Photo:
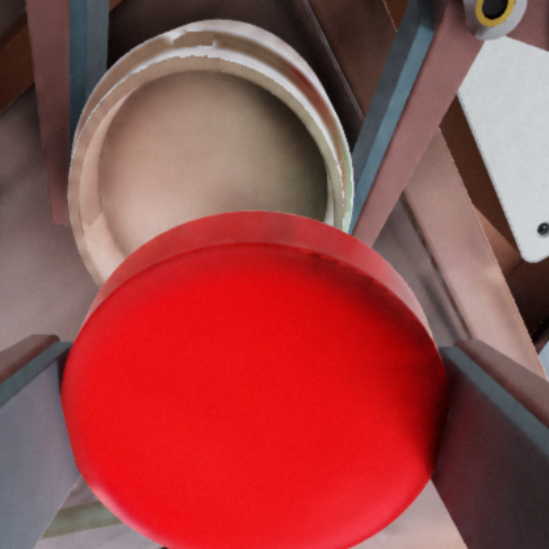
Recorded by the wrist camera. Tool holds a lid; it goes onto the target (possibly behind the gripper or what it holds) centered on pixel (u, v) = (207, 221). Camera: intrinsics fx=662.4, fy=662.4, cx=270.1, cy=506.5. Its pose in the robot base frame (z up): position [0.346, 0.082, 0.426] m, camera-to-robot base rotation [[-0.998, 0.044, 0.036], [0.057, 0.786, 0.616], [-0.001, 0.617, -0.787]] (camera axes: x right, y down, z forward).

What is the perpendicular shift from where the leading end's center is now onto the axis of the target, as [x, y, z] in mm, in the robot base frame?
[8.7, -17.3, 0.0]
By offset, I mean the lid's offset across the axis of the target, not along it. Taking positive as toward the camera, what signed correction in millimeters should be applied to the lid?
+15 mm
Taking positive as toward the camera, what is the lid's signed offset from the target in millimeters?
-15 mm
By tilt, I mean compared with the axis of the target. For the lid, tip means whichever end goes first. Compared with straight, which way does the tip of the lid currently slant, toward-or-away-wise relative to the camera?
Toward the camera
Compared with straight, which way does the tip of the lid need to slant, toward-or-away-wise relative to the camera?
Away from the camera
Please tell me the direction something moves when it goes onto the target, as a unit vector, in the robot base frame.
[0.00, 0.00, -1.00]
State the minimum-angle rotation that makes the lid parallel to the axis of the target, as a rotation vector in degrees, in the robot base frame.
[4, -1, 0]
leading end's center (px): [257, 391]
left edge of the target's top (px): [66, 197]
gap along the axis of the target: 35 mm
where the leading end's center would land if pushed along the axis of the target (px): [260, 309]
